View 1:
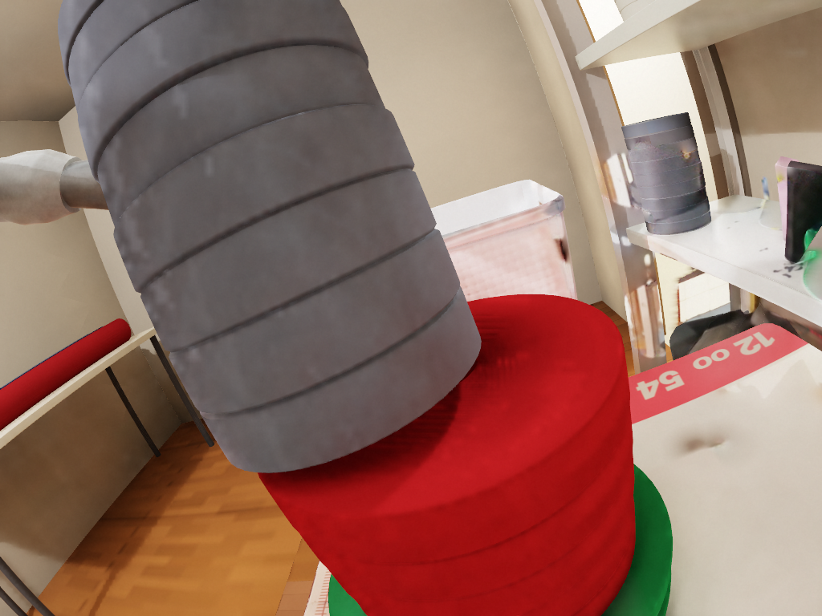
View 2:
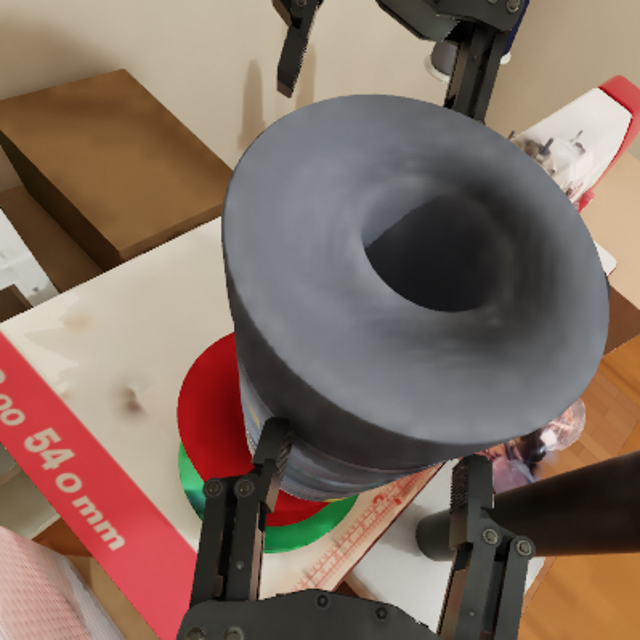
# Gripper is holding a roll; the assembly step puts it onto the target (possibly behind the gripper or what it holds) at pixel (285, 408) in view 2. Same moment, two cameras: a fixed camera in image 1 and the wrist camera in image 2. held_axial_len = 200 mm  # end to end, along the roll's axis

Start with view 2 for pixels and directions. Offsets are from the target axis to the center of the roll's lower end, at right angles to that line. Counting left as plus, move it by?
33.9 mm
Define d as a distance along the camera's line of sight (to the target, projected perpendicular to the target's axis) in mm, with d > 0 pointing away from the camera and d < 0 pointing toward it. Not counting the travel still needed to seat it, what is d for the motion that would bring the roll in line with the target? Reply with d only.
7.9
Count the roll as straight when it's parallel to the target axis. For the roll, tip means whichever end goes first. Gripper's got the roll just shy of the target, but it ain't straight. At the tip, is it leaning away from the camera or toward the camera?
Away
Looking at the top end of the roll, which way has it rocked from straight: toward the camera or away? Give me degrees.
Toward the camera, 5°
